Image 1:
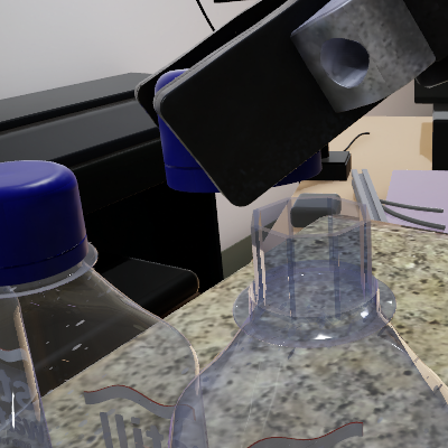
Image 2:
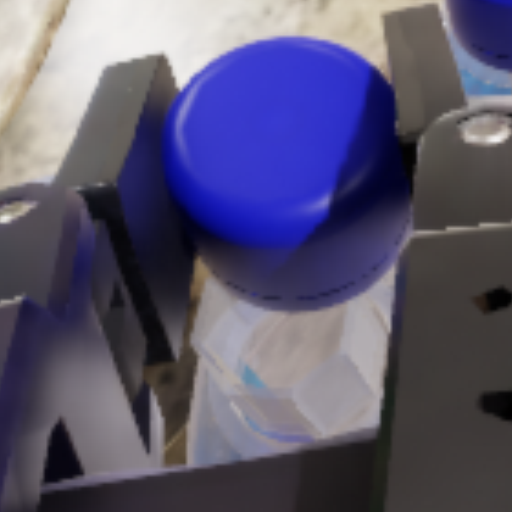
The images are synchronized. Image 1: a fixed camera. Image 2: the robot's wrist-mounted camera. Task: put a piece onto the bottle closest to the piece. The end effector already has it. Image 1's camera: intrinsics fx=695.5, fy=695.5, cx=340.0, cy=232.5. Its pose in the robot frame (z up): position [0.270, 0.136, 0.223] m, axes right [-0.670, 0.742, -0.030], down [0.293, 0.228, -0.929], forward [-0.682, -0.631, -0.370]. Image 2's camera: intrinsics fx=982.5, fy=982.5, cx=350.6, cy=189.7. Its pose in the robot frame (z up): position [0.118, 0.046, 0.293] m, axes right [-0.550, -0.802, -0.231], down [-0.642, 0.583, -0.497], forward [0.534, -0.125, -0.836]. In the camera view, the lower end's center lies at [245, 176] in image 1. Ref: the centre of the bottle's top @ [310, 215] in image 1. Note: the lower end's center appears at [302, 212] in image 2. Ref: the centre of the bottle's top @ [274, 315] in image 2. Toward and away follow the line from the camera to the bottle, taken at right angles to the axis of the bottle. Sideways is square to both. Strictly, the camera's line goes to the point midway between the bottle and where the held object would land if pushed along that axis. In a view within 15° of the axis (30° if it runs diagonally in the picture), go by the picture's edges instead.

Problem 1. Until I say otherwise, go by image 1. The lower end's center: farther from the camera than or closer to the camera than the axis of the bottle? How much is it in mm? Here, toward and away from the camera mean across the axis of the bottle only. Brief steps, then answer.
Image 1: lower end at [245, 176], bottle at [310, 215]
Image 2: lower end at [302, 212], bottle at [274, 315]
Let g be the gap along the axis, d the offset away from image 1's camera, and s the offset to the right in image 1
s ≈ -11.8 mm
In image 1 it looks 7.9 mm out along the axis: 0.94 g + 0.34 d + 0.02 s = 7.9
In image 2 it looks 8.5 mm out along the axis: 0.49 g - 0.6 d - 0.63 s = 8.5
Solving: g = 7.2 mm, d = 4.1 mm
Final answer: 4.1 mm farther

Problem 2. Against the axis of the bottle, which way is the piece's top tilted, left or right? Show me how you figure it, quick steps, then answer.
Lower end at [245, 176]
10 mm back along its center line: [239, 124]
If it were straight, that would be at [241, 125]
The difference has a component of 1.8 px left
At about 5.42 px/mm, that's 1.8 / 5.42 = 0.3 mm
Its top leans asin(0.3 / 10) = 2° that way, so its lower end points right
Final answer: Left

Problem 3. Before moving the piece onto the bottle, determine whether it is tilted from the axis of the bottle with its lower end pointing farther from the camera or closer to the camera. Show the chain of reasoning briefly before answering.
Lower end at [245, 176]
10 mm back along its center line: [239, 124]
If it were straight, that would be at [241, 125]
The difference has a component of 1.5 px farther from the camera
At about 1.2 px/mm, that's 1.5 / 1.2 = 1.2 mm
Its top leans asin(1.2 / 10) = 7° that way, so its lower end points closer to the camera
Final answer: Closer
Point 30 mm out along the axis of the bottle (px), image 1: [302, 53]
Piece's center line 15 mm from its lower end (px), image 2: [284, 148]
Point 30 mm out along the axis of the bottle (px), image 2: [191, 206]
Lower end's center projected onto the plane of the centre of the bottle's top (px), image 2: [316, 236]
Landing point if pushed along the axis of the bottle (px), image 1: [248, 211]

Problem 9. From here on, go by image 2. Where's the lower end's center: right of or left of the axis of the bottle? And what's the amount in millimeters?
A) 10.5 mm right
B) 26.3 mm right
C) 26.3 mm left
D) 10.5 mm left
A

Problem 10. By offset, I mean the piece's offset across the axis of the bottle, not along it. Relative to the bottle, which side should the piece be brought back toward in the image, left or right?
Left
